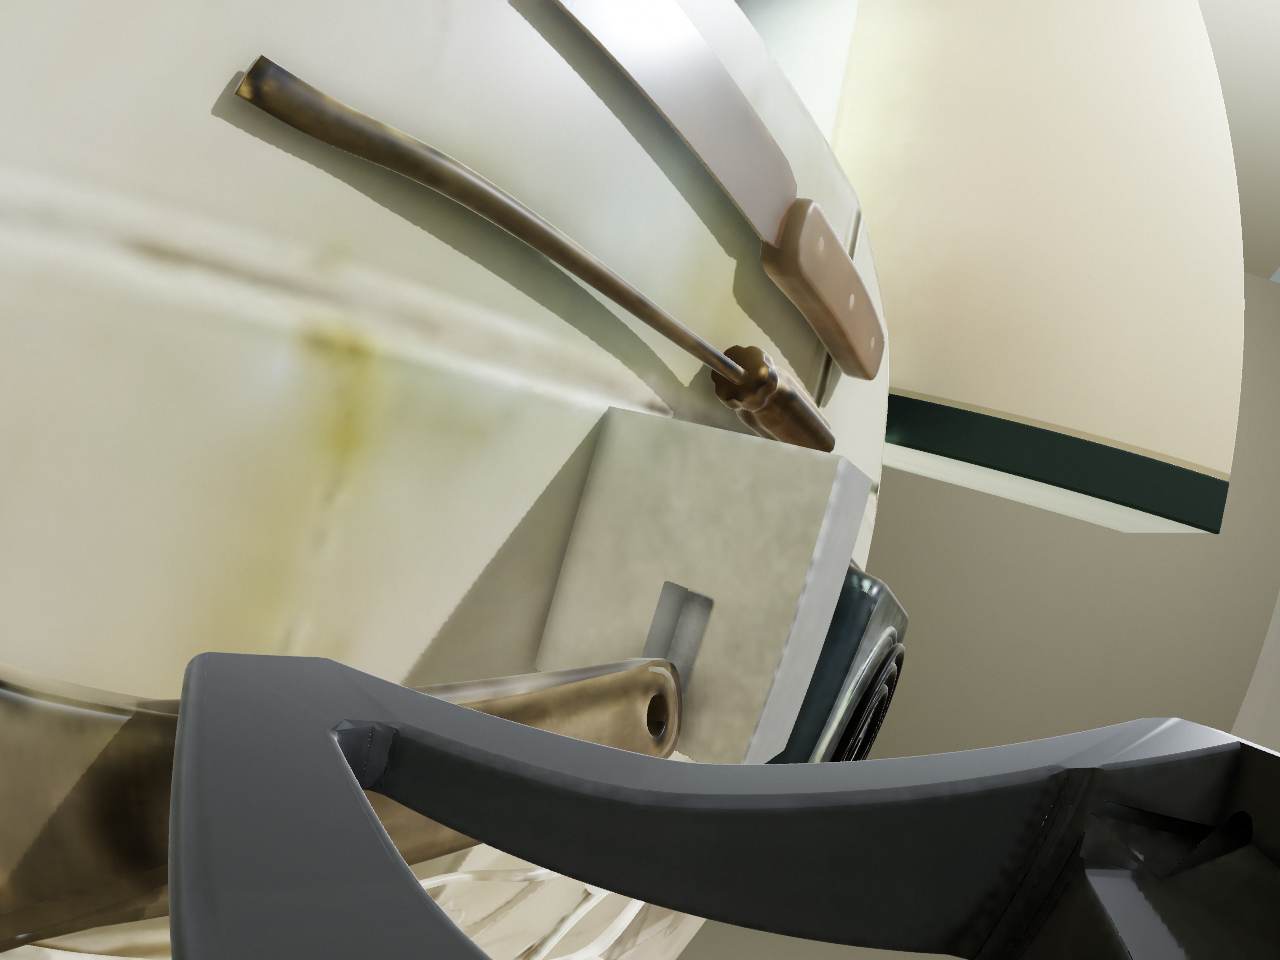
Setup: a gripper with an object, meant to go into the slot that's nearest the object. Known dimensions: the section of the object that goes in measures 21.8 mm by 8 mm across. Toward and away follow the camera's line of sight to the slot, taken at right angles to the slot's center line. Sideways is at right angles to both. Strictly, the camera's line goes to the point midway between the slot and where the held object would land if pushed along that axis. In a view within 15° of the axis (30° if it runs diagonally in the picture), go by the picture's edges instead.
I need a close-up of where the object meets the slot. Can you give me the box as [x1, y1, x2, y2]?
[450, 480, 860, 890]
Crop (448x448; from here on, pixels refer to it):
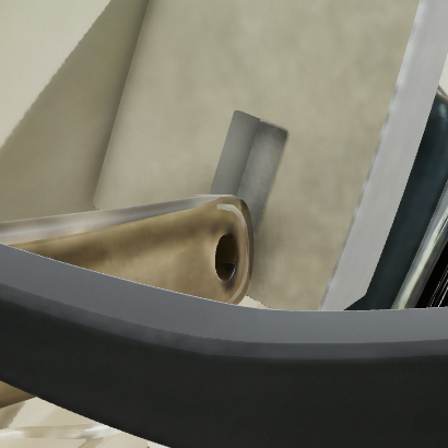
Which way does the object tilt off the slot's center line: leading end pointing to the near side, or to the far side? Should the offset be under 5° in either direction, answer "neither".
Far side
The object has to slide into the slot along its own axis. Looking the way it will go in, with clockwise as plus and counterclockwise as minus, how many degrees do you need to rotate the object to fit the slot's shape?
+21°
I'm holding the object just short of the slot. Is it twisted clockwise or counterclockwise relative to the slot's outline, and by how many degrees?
Counterclockwise, 21 degrees.
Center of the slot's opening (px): [242, 181]
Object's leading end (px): [237, 245]
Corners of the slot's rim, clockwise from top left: [234, 108], [289, 130], [249, 253], [198, 227]
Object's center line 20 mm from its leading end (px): [186, 260]
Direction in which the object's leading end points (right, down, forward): [0.47, 0.21, 0.86]
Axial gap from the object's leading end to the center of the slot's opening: 6 mm
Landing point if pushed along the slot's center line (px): [252, 241]
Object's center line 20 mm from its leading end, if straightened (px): [175, 263]
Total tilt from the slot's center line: 6°
